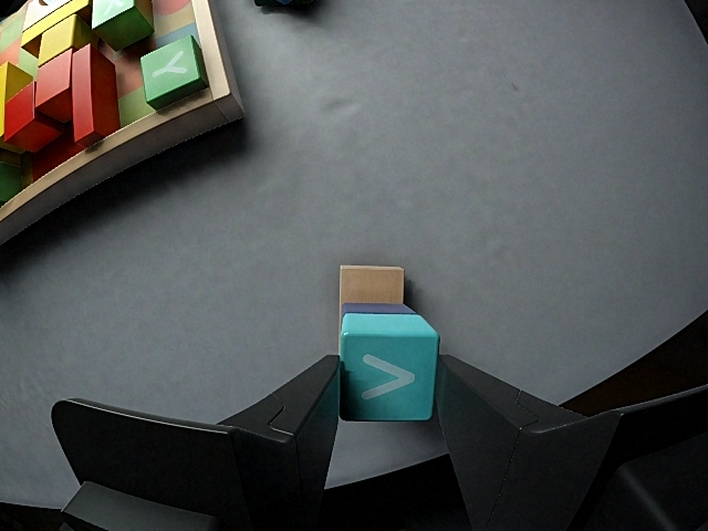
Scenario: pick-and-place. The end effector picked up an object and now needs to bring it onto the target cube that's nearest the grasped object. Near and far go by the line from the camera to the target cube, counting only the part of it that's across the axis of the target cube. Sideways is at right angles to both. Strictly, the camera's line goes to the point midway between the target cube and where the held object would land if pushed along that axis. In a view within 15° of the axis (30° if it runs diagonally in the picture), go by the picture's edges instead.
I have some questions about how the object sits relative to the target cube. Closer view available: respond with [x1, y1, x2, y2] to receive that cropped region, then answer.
[330, 240, 490, 400]
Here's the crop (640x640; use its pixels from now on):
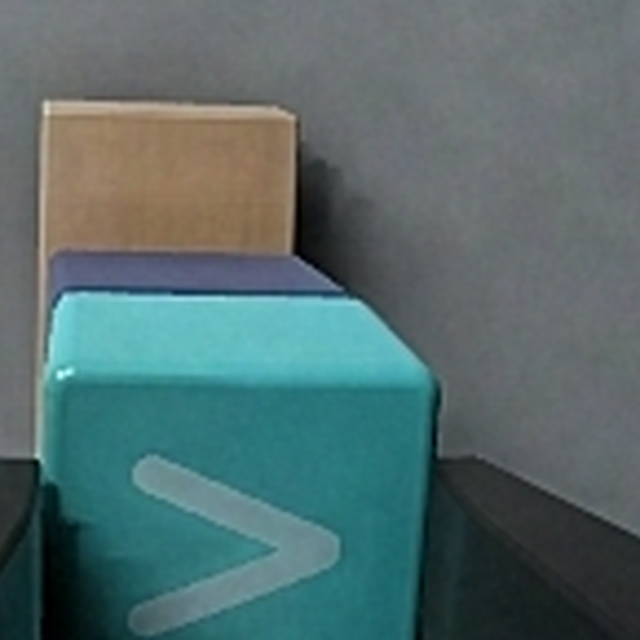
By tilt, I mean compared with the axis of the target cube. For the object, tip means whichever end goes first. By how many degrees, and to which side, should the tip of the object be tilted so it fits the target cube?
3° to the left
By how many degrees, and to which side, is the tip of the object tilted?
3° to the right
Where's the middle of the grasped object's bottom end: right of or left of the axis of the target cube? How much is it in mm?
0.2 mm right
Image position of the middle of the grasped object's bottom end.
[207, 445]
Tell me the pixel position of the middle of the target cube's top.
[203, 441]
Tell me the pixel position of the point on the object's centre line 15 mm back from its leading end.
[221, 496]
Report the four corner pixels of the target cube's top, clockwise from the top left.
[53, 286], [362, 292], [343, 582], [44, 583]
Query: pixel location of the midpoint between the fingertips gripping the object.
[213, 525]
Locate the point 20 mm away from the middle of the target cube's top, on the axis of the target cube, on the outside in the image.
[232, 503]
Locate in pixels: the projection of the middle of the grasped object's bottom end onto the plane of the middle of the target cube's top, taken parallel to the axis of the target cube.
[203, 437]
